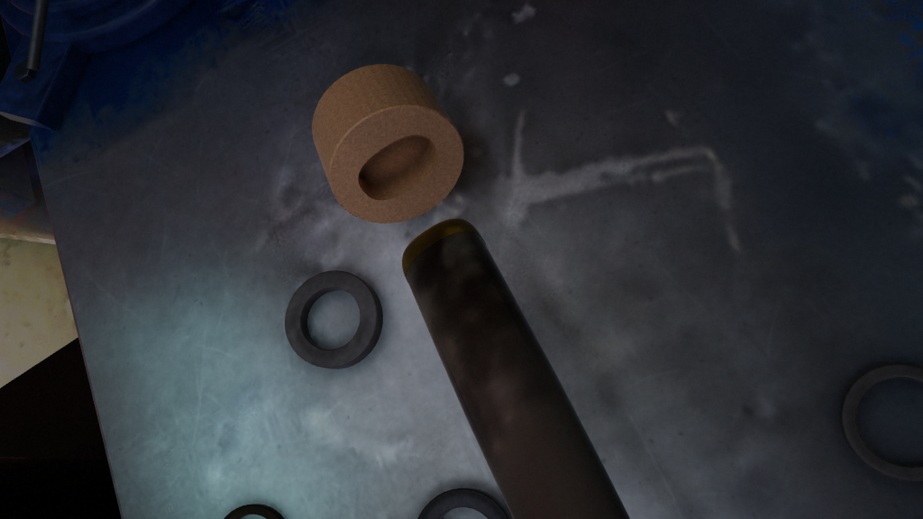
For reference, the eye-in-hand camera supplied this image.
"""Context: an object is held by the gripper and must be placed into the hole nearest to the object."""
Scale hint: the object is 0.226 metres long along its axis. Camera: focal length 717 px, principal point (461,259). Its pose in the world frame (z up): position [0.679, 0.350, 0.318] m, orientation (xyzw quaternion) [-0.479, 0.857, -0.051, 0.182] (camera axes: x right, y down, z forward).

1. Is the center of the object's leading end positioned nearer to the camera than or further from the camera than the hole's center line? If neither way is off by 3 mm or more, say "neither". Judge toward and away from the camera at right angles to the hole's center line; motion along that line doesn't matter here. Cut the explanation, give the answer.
further
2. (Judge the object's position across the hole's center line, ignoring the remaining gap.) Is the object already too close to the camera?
No
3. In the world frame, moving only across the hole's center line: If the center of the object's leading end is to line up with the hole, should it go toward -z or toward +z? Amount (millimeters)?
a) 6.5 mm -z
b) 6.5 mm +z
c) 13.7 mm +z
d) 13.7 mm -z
c
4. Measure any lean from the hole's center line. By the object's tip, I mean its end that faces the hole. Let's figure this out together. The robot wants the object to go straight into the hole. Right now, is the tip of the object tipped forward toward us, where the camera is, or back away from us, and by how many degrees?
Back away from us, 5 degrees.
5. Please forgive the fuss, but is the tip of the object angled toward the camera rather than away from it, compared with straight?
No
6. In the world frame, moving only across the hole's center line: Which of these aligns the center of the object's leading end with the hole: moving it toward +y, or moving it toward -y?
-y
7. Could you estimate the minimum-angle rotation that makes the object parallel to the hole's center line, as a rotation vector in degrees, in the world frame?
[0, -5, -1]
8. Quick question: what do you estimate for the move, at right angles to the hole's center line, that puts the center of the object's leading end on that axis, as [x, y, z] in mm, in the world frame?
[5.8, -2.1, 13.7]
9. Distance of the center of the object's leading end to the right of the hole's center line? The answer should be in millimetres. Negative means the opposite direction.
+0.1
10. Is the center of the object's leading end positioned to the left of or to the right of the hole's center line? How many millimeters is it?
0.1 mm right
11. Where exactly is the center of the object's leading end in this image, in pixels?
(437,245)
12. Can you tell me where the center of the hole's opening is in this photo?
(398,168)
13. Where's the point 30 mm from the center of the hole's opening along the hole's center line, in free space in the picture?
(422,216)
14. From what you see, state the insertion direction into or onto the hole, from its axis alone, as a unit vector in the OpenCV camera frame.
[-0.34, -0.64, 0.69]
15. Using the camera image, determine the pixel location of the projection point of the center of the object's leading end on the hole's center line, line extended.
(423,217)
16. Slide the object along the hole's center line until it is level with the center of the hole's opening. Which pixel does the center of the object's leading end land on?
(413,195)
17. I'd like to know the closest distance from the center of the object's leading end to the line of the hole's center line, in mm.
15.0
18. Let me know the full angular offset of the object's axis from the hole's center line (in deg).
5
